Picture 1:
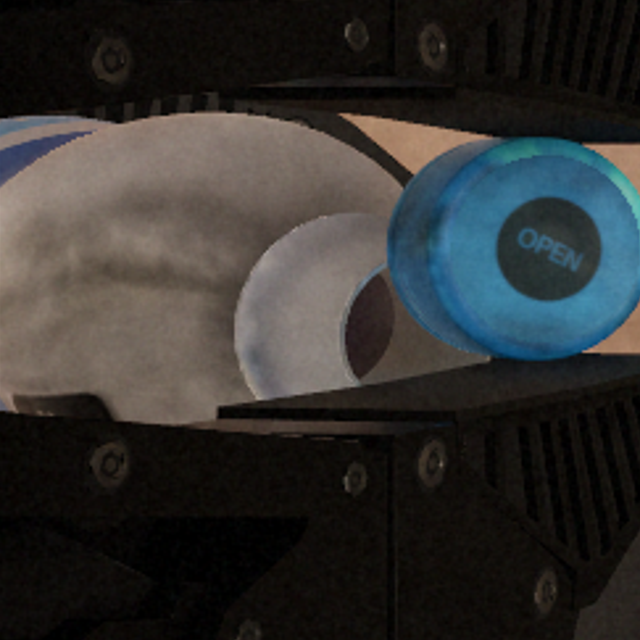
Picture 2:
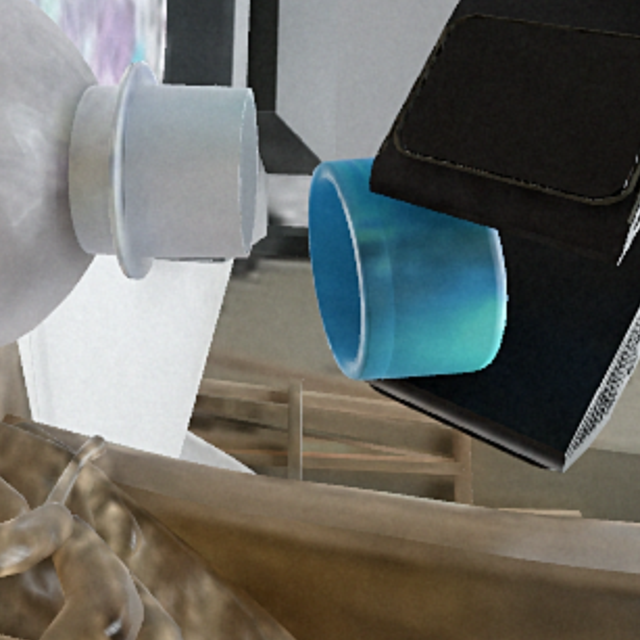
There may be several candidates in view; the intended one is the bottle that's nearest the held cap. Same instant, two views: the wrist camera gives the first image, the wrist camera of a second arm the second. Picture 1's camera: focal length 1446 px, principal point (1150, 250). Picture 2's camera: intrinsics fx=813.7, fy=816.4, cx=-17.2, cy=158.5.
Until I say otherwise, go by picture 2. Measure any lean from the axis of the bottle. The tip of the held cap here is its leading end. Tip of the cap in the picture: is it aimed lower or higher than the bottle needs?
lower
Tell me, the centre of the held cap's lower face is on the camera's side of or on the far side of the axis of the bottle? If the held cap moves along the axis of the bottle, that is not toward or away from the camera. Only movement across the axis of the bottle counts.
Far side
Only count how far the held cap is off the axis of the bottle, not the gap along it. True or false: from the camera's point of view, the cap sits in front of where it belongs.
False
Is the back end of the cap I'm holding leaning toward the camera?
No.
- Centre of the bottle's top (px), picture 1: (419, 332)
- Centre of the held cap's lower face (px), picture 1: (503, 246)
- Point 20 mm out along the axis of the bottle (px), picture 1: (507, 343)
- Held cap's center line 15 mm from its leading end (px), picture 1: (544, 248)
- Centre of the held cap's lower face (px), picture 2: (333, 268)
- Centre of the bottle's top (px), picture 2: (249, 172)
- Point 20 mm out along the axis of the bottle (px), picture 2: (402, 176)
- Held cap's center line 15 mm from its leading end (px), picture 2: (445, 260)
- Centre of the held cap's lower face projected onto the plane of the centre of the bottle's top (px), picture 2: (249, 263)
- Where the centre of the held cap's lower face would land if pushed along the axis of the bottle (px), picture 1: (453, 243)
